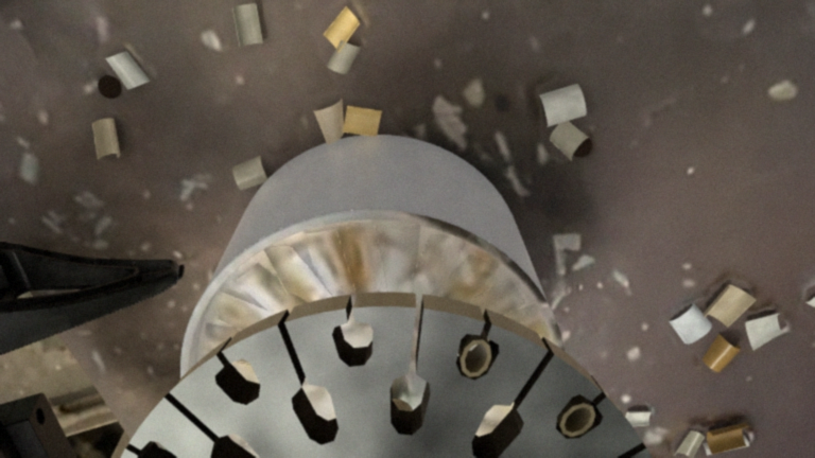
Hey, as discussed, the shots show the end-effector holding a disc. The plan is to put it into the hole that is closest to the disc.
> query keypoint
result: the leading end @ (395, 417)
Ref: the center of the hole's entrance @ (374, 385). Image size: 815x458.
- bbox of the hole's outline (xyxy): [338, 354, 410, 414]
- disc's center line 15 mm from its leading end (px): (394, 436)
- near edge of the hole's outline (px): (374, 354)
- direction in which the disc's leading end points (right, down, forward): [0.00, -0.15, 0.99]
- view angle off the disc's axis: 24 degrees
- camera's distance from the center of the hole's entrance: 25.2 cm
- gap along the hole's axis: 10.2 mm
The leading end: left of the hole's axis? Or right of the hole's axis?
right
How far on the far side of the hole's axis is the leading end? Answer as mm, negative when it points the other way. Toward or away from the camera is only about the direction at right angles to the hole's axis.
5.4
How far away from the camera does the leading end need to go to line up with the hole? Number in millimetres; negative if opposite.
-5.4
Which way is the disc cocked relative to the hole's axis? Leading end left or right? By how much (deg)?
2 degrees right
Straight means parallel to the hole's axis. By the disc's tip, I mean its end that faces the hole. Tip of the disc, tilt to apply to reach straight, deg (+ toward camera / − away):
15°
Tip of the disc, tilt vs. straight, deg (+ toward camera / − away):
-15°
